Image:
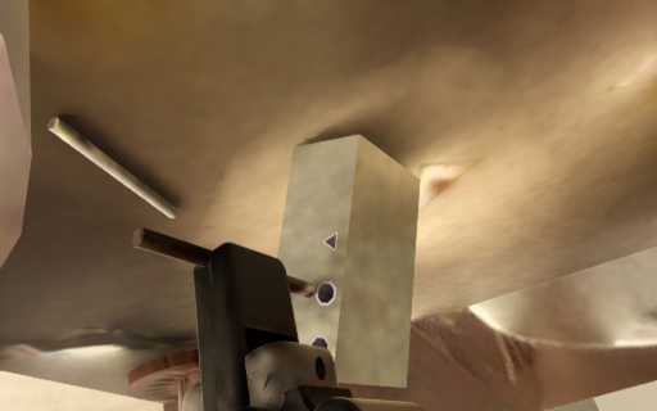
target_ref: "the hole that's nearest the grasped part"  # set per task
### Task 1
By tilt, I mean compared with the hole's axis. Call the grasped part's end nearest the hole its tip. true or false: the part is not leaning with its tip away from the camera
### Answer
true

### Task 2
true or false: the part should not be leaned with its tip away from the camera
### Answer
false

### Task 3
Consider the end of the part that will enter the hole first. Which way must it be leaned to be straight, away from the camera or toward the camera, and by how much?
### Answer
Away from the camera, 2°

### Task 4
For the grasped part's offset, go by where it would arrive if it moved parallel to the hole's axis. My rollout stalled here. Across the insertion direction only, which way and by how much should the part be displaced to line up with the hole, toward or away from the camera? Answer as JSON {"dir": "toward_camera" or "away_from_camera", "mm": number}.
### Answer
{"dir": "toward_camera", "mm": 4.9}

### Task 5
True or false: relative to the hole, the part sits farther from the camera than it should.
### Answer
True

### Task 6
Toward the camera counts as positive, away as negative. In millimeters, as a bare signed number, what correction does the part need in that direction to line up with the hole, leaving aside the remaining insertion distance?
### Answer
4.9
